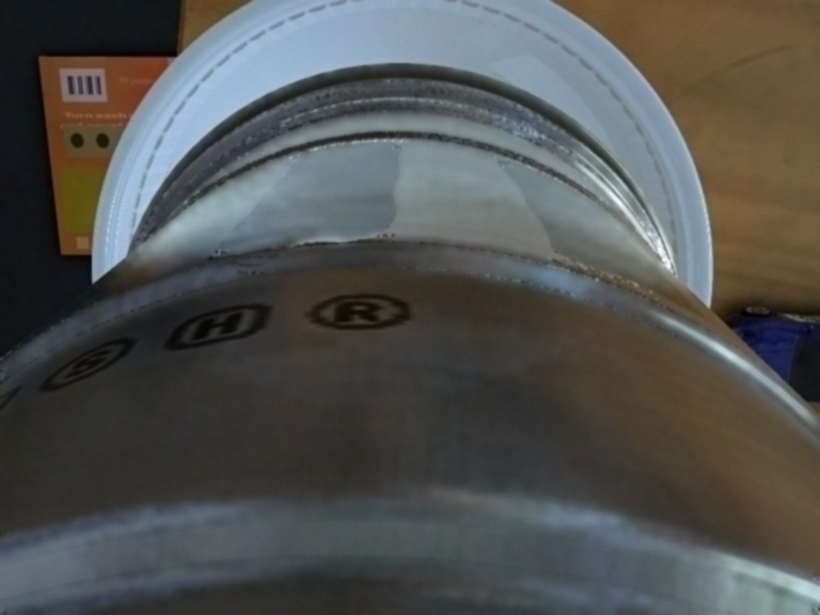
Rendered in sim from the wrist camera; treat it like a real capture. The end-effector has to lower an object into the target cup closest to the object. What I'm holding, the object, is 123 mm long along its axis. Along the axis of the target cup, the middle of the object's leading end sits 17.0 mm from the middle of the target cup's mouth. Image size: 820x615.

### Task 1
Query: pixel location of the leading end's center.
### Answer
(400, 357)
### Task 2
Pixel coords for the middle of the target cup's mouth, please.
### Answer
(401, 296)
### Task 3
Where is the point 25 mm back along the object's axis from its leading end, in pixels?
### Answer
(397, 415)
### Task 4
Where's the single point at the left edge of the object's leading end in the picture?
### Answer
(117, 338)
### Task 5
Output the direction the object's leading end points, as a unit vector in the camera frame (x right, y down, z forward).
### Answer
[0.01, -0.27, 0.96]
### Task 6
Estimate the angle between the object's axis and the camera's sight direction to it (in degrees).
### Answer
19
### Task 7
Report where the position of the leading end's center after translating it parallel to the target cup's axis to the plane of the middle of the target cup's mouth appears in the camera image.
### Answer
(402, 328)
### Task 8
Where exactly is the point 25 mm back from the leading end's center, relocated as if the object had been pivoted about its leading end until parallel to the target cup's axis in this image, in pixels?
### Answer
(396, 414)
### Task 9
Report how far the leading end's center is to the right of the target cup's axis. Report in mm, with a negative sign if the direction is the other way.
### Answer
0.6
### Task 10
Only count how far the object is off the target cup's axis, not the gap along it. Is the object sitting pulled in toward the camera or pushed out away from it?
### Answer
Pushed out away from the camera, 6.2 mm.
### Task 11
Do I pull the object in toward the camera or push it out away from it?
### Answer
Pull it in toward the camera, 6.2 mm.
